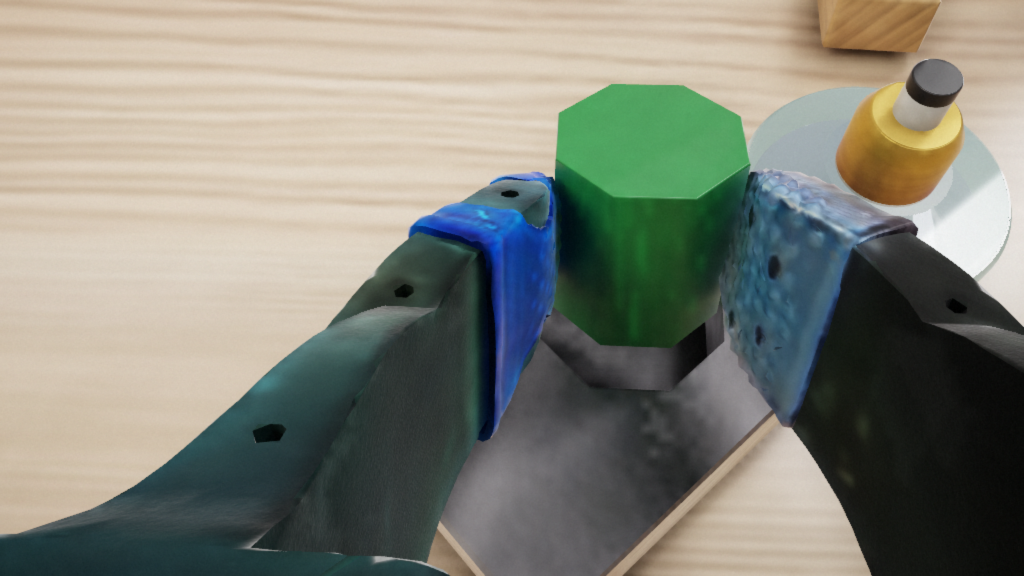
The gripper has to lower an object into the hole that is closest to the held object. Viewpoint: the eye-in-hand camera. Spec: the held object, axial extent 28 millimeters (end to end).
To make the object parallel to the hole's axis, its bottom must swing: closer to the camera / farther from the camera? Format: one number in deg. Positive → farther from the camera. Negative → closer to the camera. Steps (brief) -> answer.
If it were straight, the object would be seen about 29° from end-on
It's seen about 44° from end-on
Its upper end leans 44 - 29 = 15° farther from the camera, so its bottom points closer to the camera
Final answer: +15

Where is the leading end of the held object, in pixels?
(633, 286)

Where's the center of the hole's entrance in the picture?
(629, 302)

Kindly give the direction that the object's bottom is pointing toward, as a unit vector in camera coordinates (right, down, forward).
[0.03, 0.68, 0.73]

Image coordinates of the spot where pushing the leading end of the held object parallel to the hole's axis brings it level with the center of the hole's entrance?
(630, 302)

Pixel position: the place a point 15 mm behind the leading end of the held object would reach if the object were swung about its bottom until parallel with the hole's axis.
(642, 234)

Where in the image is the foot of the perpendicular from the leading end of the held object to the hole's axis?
(631, 287)

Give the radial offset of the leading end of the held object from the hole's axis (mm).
0.2
